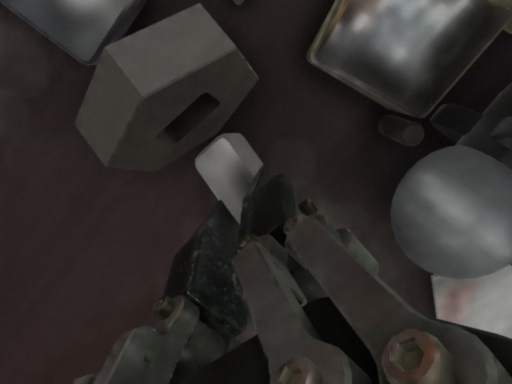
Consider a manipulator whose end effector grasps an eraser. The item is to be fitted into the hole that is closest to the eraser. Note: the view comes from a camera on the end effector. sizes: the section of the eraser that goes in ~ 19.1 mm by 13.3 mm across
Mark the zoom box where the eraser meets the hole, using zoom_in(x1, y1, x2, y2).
zoom_in(110, 60, 260, 210)
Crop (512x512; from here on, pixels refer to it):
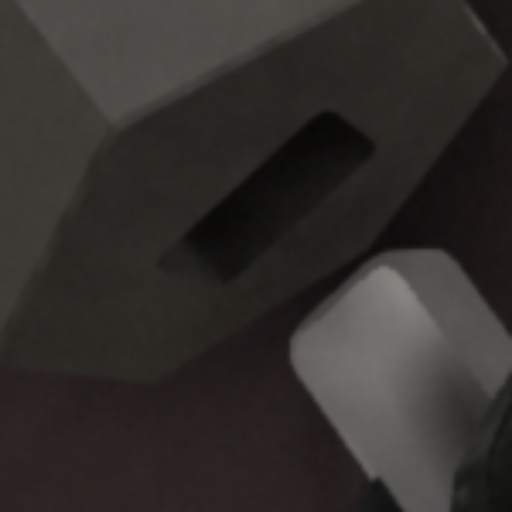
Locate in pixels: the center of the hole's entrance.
[270, 204]
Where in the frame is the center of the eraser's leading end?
[357, 287]
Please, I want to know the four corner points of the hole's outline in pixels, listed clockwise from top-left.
[148, 266], [325, 105], [381, 147], [223, 288]
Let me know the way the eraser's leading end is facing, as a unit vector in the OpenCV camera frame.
[-0.58, -0.81, 0.08]
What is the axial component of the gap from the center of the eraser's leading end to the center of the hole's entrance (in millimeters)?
8.2 mm
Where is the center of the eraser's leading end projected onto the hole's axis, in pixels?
[318, 264]
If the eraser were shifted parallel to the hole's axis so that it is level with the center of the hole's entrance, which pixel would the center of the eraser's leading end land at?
[313, 232]
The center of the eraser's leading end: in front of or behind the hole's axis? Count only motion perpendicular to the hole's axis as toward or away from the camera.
behind
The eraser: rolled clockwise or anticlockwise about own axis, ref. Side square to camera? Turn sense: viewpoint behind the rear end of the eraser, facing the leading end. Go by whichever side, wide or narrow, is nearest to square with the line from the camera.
anticlockwise
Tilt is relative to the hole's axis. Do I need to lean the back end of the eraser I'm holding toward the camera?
Yes.
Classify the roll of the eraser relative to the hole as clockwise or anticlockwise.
anticlockwise
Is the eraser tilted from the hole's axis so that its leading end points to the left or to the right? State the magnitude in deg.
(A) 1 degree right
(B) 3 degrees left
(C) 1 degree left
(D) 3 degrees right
D
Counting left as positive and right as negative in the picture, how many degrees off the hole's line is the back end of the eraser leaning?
3°
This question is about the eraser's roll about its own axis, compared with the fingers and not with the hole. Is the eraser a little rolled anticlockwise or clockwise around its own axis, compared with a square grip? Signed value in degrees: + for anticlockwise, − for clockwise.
6
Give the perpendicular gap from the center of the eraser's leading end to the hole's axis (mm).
14.3 mm
